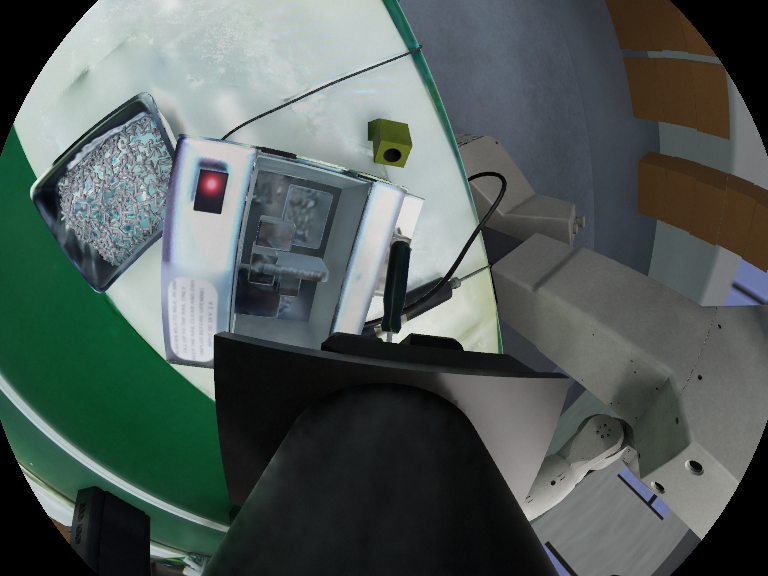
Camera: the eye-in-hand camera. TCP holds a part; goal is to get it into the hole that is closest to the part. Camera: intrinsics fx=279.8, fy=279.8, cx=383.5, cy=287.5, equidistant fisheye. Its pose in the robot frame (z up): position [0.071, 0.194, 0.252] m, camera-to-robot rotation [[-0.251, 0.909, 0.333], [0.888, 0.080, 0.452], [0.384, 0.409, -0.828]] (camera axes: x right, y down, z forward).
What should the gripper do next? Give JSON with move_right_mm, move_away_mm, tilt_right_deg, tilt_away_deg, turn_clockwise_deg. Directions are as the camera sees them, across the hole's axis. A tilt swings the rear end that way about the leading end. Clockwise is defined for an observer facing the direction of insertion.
{"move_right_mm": 0.5, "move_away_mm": -3.1, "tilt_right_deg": 11, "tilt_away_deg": -8, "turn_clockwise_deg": 0}

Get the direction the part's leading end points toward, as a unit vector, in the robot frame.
[-0.80, 0.17, -0.58]

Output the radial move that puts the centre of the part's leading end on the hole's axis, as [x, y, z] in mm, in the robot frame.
[-2.2, -1.3, 1.8]

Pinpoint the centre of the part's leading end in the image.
(401, 242)

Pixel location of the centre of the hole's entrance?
(392, 155)

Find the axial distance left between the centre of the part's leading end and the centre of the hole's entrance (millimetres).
90.3 mm

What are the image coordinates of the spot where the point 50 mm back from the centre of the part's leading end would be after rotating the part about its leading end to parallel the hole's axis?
(407, 314)

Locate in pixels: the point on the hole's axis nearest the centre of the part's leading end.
(401, 240)

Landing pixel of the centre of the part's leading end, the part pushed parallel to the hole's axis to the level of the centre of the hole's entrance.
(392, 158)
